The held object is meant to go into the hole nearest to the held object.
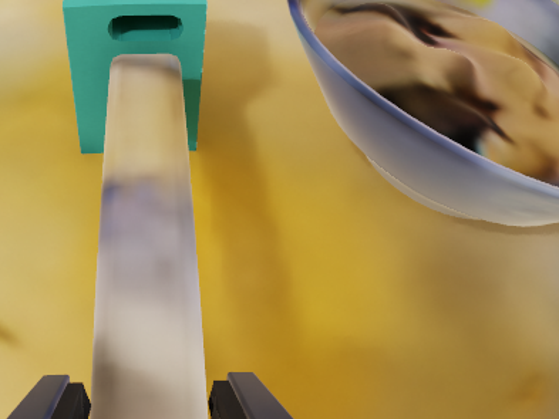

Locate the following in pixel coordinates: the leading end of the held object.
(145, 64)
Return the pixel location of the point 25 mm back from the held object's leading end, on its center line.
(145, 111)
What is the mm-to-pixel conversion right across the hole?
3.7
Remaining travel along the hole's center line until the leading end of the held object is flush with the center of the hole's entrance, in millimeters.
14.6 mm
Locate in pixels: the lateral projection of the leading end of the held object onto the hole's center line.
(146, 56)
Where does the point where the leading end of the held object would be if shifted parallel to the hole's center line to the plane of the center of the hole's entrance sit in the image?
(144, 35)
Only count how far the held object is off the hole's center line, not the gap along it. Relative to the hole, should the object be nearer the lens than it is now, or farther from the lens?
Nearer
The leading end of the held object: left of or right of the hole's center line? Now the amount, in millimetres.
0.3 mm left
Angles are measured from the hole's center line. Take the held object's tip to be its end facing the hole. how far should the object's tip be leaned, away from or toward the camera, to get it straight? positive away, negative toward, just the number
-8.3°
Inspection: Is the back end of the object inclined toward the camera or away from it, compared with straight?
The back end is inclined 8.3° toward the camera.
